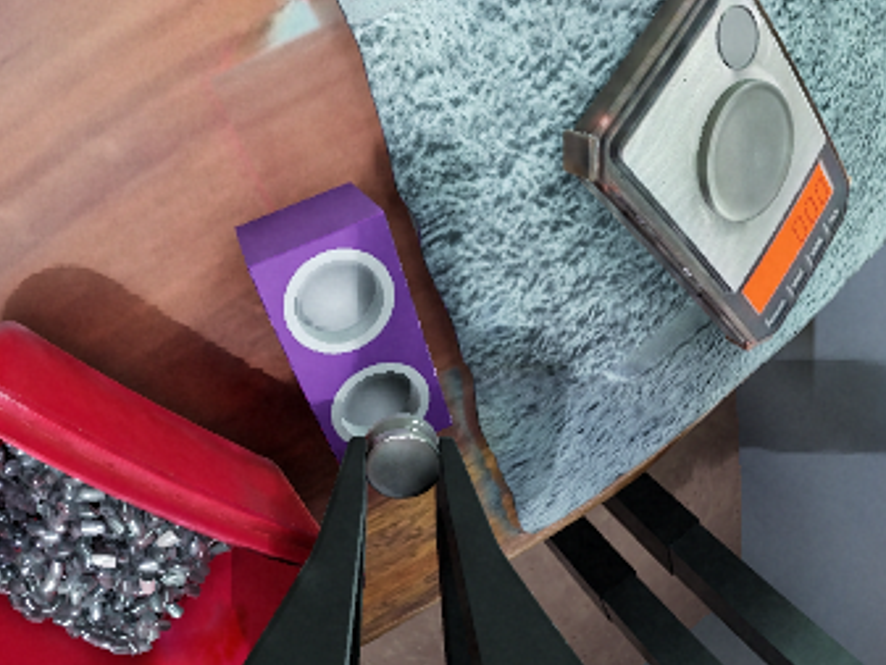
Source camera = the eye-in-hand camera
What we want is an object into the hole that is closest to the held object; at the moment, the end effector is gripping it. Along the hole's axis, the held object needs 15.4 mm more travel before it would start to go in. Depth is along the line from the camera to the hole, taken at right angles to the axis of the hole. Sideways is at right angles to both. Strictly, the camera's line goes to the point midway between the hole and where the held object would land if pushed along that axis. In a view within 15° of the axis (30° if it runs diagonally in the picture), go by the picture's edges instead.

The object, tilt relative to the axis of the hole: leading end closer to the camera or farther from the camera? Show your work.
Leading end at [401, 444]
10 mm back along its center line: [402, 466]
If it were straight, that would be at [417, 470]
The difference has a component of 8.7 px closer to the camera
At about 3.22 px/mm, that's 8.7 / 3.22 = 2.7 mm
Its tail end leans asin(2.7 / 10) = 16° that way, so its leading end points farther from the camera
=> farther

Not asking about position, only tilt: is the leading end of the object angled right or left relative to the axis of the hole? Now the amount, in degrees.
right, 13°

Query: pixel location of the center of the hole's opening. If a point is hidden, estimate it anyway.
[381, 407]

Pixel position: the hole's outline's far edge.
[397, 433]

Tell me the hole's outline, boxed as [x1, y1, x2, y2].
[341, 371, 420, 440]

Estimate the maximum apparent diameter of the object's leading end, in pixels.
74 px

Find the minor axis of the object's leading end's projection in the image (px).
62 px

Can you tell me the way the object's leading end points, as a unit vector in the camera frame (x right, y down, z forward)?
[-0.06, -0.11, 0.99]

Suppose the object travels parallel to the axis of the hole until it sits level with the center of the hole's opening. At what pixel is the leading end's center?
[380, 409]

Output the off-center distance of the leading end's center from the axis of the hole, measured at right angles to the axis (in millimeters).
0.6 mm
